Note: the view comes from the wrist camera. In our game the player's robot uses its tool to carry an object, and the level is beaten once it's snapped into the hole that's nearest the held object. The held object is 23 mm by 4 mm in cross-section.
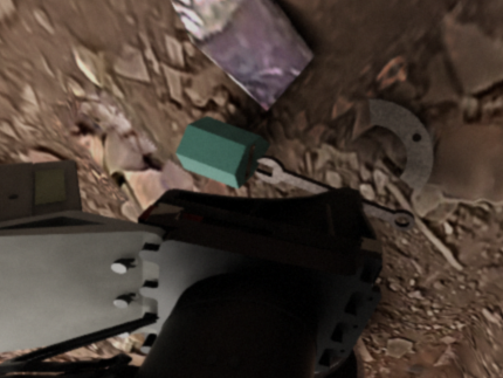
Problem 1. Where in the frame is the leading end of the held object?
(257, 164)

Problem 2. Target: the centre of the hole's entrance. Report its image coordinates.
(249, 162)

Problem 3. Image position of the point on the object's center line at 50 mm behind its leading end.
(320, 188)

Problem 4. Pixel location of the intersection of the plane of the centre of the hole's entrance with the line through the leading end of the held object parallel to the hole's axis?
(249, 161)

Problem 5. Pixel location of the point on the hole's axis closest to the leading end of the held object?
(257, 165)

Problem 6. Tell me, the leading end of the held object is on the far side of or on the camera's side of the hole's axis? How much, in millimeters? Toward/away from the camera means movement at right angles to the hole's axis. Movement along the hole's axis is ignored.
Hard to tell from this view: somewhere between 4 mm to the camera's side and 7 mm to the far side. A closer look or another angle would help.

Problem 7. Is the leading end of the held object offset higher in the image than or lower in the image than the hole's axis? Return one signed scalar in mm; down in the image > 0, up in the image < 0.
0
